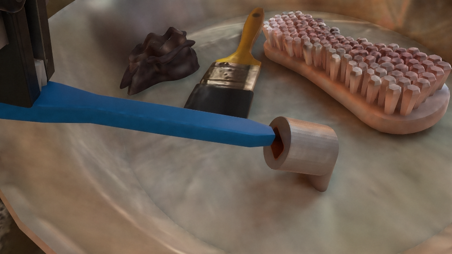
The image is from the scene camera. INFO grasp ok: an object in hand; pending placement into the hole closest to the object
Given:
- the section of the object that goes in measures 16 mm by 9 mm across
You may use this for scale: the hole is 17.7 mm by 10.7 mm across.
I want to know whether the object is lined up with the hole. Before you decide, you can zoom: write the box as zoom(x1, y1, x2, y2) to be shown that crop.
zoom(160, 60, 310, 210)
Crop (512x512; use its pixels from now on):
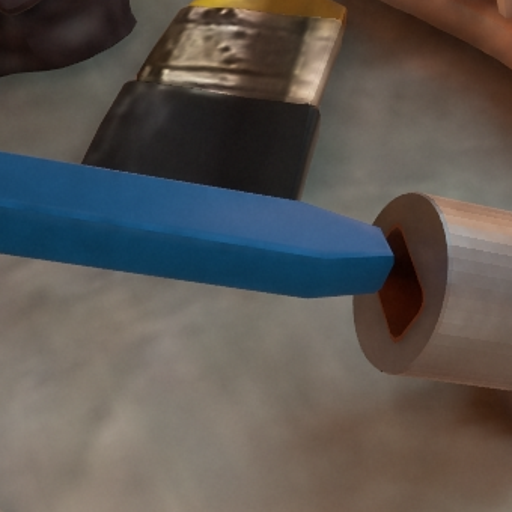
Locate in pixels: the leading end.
[379, 260]
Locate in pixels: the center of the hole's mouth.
[396, 281]
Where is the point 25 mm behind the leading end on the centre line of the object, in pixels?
[233, 237]
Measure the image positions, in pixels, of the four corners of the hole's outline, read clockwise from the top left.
[398, 221], [426, 302], [393, 344], [369, 263]
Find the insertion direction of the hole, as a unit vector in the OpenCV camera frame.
[0.94, 0.17, 0.31]
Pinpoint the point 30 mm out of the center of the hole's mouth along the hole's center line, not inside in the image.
[224, 252]
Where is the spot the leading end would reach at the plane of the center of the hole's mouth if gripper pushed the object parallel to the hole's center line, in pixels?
[404, 265]
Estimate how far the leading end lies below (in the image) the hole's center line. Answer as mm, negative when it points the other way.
-2.9
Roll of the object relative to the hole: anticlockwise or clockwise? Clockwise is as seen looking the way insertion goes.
Anticlockwise
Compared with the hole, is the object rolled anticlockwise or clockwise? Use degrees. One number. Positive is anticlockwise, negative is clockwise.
9
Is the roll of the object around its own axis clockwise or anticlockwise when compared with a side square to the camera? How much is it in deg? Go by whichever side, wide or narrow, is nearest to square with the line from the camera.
34 deg clockwise
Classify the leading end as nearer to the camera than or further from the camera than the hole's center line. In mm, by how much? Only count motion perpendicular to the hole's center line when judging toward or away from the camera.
1.9 mm nearer
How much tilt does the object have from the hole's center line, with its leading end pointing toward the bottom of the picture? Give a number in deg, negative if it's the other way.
-1
